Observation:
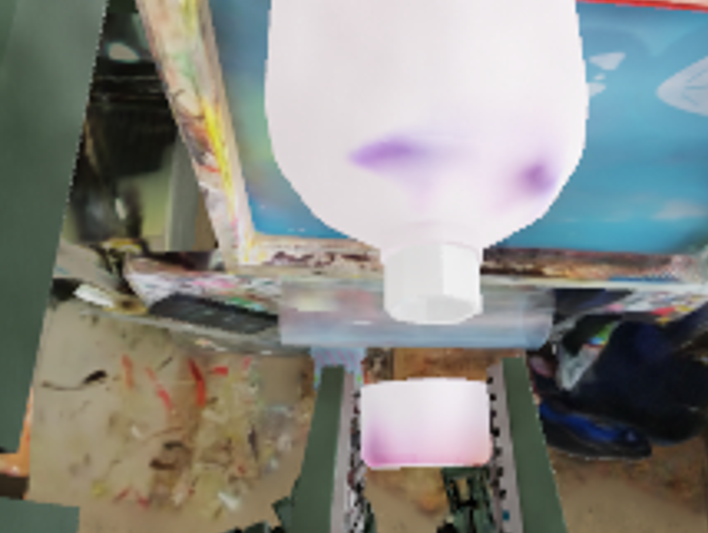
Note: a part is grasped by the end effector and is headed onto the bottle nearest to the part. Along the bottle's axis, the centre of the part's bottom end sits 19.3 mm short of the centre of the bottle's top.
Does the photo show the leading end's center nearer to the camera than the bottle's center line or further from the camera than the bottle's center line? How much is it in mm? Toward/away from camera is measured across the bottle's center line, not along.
Hard to tell from this view: probably between 15.0 mm nearer and 4.0 mm nearer. A closer look or another angle would help.
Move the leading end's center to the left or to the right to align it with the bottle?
Right
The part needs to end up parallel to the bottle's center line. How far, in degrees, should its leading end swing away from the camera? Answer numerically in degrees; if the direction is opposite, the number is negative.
4
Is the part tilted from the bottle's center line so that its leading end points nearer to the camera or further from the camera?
Nearer
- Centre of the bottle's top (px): (433, 310)
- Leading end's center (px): (424, 388)
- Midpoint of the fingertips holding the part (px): (425, 407)
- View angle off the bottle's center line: 72 deg
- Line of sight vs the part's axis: 82 deg
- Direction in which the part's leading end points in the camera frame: [-0.03, -0.95, 0.31]
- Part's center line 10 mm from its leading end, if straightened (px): (425, 435)
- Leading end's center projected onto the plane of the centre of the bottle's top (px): (422, 303)
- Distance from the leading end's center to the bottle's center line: 5.9 mm
